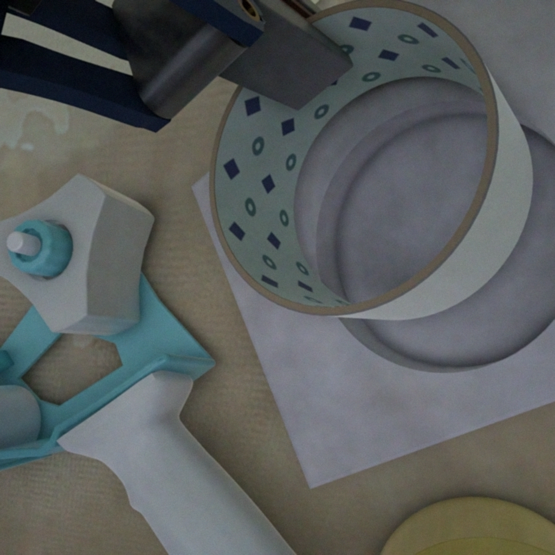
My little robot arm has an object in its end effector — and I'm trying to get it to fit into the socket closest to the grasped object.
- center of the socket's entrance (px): [431, 237]
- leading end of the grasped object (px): [395, 194]
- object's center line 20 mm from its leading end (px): [369, 179]
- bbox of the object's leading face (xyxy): [288, 69, 532, 320]
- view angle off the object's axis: 25°
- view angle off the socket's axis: 20°
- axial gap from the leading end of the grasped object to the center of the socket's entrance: 6 mm
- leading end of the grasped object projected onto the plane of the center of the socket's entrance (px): [403, 197]

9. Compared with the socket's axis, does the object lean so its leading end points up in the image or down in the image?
down

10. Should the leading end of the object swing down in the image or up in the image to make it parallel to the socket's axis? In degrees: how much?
4° up

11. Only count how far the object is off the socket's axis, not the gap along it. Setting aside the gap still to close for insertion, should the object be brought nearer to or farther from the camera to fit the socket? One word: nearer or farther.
nearer
